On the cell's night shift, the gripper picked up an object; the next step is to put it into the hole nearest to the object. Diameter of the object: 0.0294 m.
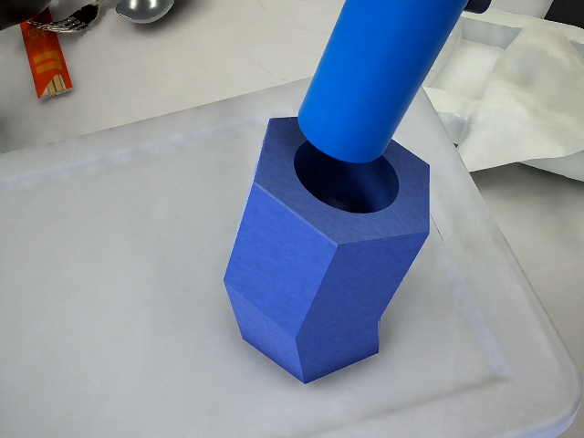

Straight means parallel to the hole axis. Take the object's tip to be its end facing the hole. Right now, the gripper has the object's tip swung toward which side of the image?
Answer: Left
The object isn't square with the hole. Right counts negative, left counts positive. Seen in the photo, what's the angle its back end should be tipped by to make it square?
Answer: 4°
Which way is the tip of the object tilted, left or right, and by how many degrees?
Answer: Left, 4 degrees
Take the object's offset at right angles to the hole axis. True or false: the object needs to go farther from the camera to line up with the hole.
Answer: False
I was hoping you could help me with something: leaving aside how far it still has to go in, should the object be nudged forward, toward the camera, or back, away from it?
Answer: forward
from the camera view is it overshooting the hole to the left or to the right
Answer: to the left
